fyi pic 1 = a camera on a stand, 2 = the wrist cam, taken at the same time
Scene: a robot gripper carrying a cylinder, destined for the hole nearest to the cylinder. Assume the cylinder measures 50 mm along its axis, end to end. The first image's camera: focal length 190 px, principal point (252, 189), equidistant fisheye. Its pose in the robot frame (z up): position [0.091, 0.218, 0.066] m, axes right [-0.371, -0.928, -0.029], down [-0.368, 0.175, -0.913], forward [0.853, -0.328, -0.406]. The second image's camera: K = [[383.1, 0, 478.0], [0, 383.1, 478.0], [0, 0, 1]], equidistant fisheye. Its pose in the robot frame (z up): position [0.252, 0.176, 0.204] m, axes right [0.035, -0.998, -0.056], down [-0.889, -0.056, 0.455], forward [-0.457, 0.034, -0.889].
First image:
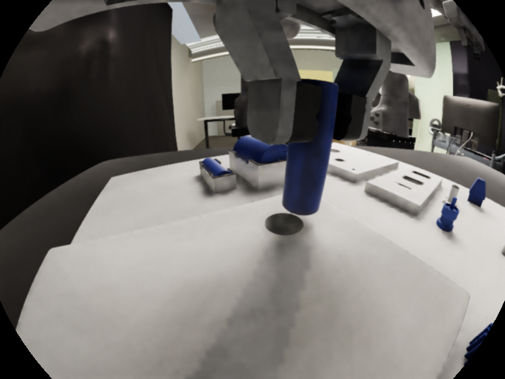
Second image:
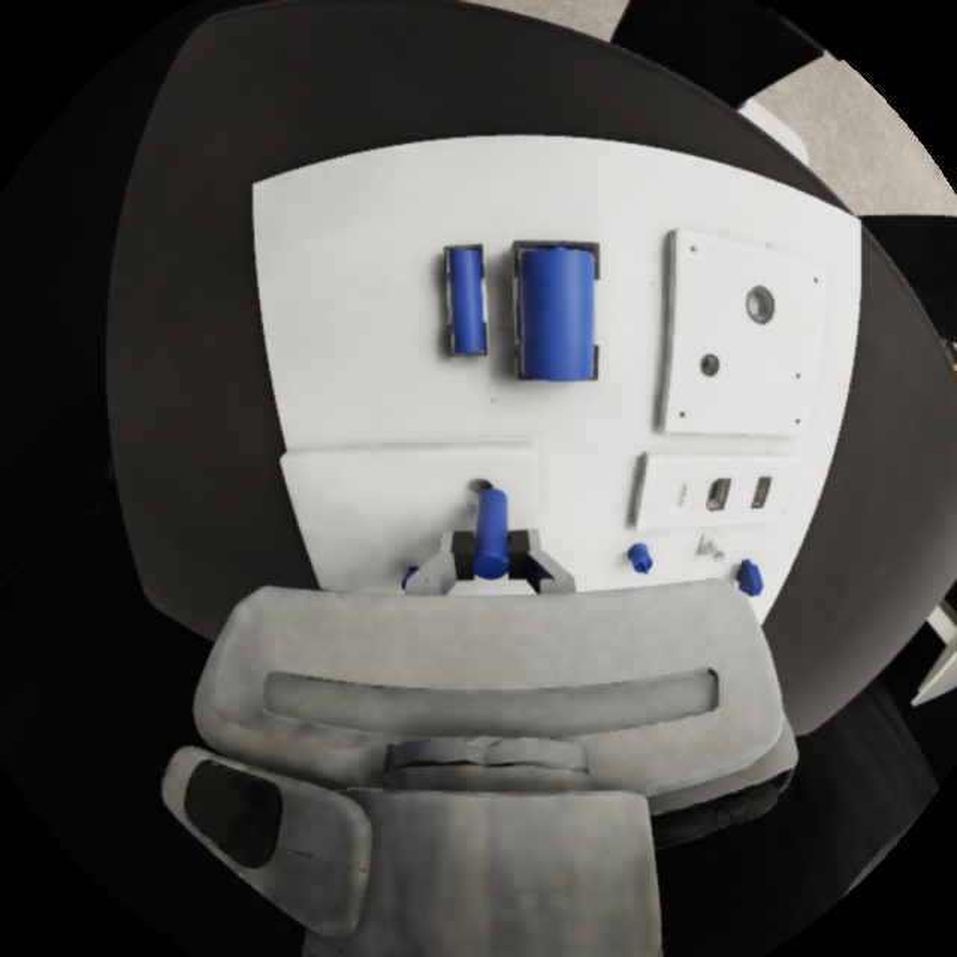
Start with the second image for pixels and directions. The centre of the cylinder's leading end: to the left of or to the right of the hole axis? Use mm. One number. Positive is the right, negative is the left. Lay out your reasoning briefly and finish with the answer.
Leading end at (492, 500), hole at (479, 492)
Gap along the axis ≈ 7.3 mm
Pushed straight in, it lands at (493, 493)
Its miss has a component of 14.0 px to the right
Scale that way ≈ 1.82 px/mm
Offset = 14.0 / 1.82 = 7.7 mm
Answer: 7.7
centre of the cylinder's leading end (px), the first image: (300, 204)
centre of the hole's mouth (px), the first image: (284, 223)
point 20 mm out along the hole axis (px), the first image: (286, 179)
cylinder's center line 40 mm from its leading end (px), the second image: (490, 552)
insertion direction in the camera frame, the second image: [0.06, -0.45, 0.89]
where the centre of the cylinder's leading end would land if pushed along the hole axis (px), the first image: (299, 219)
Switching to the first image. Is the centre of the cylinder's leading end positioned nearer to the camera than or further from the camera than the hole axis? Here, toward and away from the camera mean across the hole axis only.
further
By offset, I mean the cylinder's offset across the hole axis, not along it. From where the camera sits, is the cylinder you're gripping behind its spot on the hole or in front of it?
Behind
